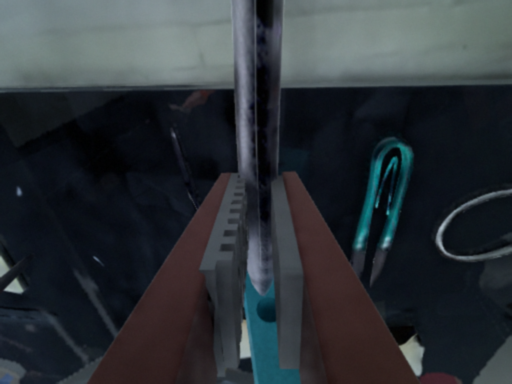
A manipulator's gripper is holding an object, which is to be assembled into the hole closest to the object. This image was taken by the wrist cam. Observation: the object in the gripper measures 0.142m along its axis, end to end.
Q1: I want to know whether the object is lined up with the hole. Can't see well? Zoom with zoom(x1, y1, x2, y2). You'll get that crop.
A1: zoom(190, 224, 350, 384)
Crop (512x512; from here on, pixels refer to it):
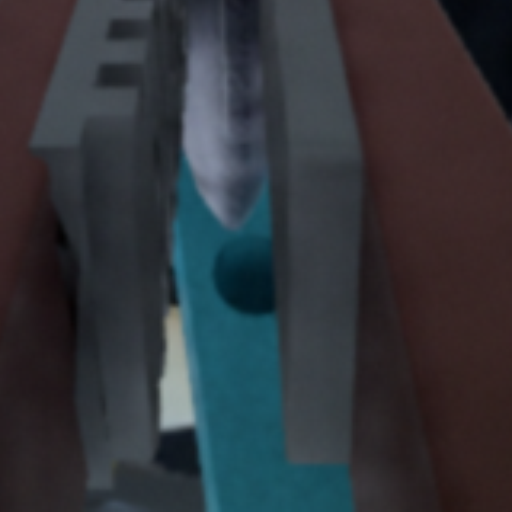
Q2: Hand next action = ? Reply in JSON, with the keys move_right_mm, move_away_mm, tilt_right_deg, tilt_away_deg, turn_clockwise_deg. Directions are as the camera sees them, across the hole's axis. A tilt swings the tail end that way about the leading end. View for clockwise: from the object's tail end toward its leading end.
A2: {"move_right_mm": 2.4, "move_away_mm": 3.1, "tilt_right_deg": 1, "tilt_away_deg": 1, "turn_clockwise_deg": 0}
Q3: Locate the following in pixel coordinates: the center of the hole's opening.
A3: (253, 273)
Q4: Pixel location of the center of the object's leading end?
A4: (233, 224)
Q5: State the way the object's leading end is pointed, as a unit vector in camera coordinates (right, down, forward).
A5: [0.03, 0.83, 0.56]
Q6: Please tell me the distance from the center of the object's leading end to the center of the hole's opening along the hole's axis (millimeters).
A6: 14.1
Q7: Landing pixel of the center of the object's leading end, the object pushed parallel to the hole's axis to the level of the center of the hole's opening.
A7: (234, 295)
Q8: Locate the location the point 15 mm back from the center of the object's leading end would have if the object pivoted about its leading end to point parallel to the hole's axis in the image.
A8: (232, 134)
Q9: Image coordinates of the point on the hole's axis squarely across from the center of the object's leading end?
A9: (254, 201)
